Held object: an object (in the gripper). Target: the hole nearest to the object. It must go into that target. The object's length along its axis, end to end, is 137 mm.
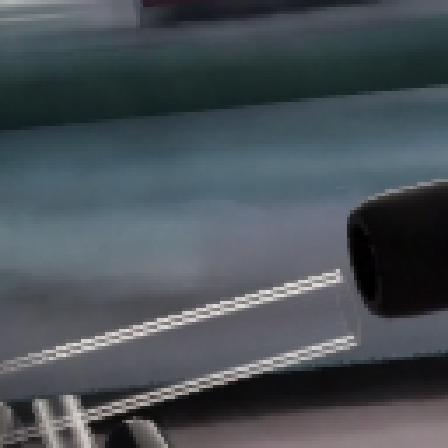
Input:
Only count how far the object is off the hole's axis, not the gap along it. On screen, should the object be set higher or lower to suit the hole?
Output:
higher
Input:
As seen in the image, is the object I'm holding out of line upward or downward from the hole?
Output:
downward
